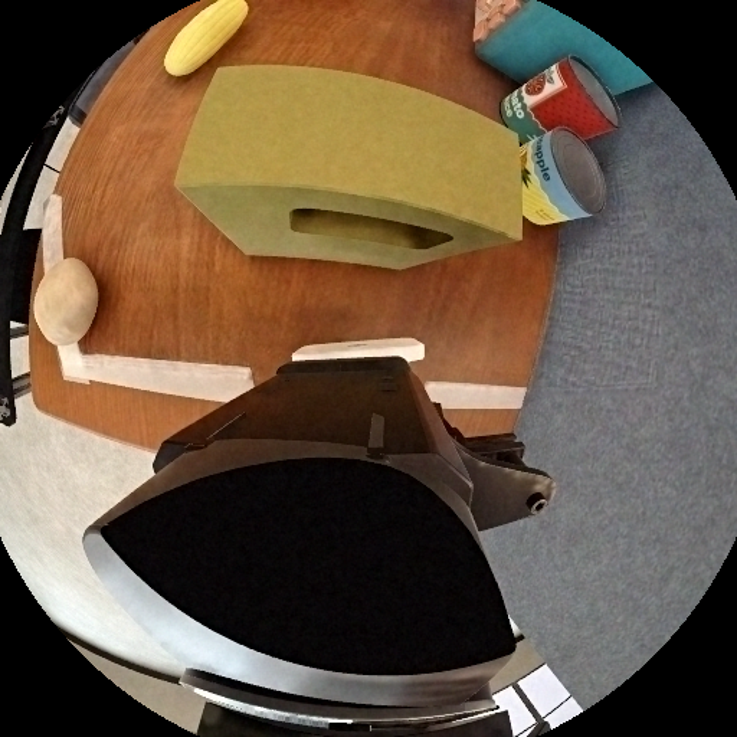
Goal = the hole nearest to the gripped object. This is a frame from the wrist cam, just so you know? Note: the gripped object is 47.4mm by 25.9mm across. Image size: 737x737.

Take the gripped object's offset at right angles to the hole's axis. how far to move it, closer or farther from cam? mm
closer, 20.3 mm
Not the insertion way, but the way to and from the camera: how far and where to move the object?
20.3 mm closer to the camera
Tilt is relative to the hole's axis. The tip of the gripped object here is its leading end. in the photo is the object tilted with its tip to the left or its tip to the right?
left
